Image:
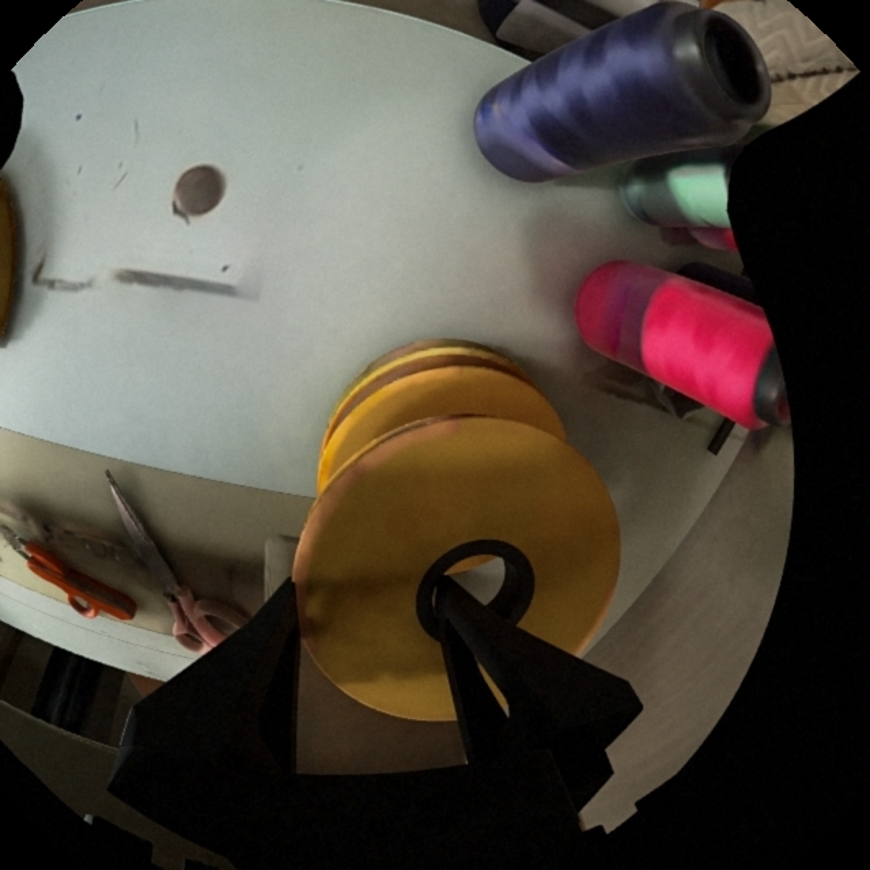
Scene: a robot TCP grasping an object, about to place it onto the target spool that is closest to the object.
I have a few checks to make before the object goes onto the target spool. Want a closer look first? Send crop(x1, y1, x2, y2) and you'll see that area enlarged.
crop(150, 300, 640, 790)
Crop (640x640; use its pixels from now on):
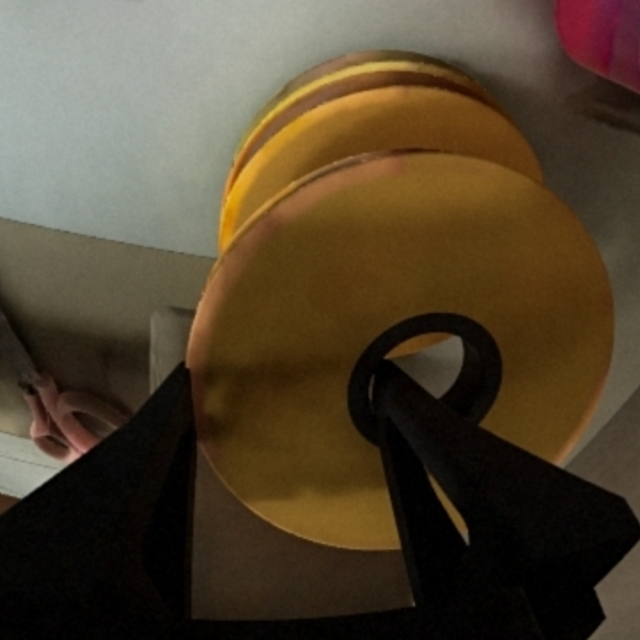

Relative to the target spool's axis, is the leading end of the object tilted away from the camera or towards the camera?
away

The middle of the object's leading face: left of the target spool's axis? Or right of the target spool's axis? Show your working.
Leading end at (411, 363), target spool at (393, 249)
Gap along the axis ≈ 49.2 mm
Pushed straight on, it lands at (376, 257)
Its miss has a component of 18.9 px left
Scale that way ≈ 2.81 px/mm
Offset = 18.9 / 2.81 = 6.7 mm
Answer: left

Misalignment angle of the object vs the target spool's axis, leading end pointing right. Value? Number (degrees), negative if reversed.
-9

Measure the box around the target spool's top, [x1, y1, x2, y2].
[220, 86, 546, 360]

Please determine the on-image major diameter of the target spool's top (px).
333 px

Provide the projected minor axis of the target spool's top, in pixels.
264 px

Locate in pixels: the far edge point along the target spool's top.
(427, 349)

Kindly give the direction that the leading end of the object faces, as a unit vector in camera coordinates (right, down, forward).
[-0.23, -0.09, 0.97]

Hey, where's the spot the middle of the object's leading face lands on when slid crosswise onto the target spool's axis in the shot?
(433, 353)

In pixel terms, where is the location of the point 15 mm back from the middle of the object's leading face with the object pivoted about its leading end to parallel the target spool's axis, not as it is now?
(425, 404)
